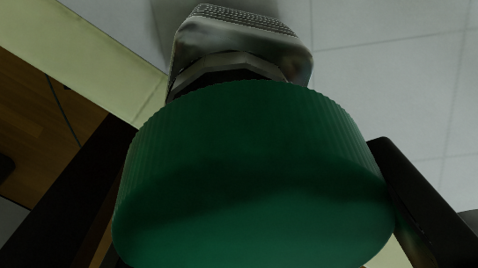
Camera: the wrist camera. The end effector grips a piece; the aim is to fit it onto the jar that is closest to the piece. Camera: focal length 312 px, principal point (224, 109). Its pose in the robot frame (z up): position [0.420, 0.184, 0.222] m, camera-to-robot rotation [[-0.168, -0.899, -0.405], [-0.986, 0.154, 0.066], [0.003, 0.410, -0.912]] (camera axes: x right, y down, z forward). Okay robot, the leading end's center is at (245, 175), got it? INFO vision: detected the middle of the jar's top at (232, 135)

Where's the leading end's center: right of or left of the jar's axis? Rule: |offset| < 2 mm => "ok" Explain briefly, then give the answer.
Leading end at (245, 175), jar at (232, 135)
Gap along the axis ≈ 35.0 mm
Pushed straight on, it lands at (239, 121)
Its miss has a component of 7.6 px right
Scale that way ≈ 2.53 px/mm
Offset = 7.6 / 2.53 = 3.0 mm
=> right
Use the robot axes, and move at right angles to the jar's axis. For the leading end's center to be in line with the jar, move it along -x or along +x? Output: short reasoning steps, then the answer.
Move right ≈ -3.0 mm, along [-0.08, -1.00, 0.00]
Move farther from the camera ≈ 6.0 mm, along [-1.00, 0.08, 0.00]
x: -3.0 × -0.08 + 6.0 × -1.0 = -5.8 mm
=> -x
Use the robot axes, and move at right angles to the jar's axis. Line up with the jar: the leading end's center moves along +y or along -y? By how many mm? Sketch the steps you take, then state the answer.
Move right ≈ -3.0 mm, along [-0.08, -1.00, 0.00]
Move farther from the camera ≈ 6.0 mm, along [-1.00, 0.08, 0.00]
y: -3.0 × -1.0 + 6.0 × 0.08 = 3.5 mm
=> +y, 3.5 mm
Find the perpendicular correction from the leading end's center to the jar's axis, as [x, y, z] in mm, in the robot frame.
[-5.7, 3.5, 0.0]
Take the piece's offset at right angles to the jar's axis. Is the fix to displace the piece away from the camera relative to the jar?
Yes
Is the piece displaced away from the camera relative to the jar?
No
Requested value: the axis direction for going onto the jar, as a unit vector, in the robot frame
[0.00, 0.00, -1.00]
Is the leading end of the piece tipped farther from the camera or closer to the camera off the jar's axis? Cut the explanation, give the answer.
closer
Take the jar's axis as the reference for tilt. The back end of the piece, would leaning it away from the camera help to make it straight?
No
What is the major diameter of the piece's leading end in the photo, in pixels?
238 px
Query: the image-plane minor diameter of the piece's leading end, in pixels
157 px
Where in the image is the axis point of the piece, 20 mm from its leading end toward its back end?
(253, 241)
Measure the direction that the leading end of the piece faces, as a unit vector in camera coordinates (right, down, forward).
[-0.05, -0.62, 0.78]
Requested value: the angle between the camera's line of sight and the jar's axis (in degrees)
29 degrees
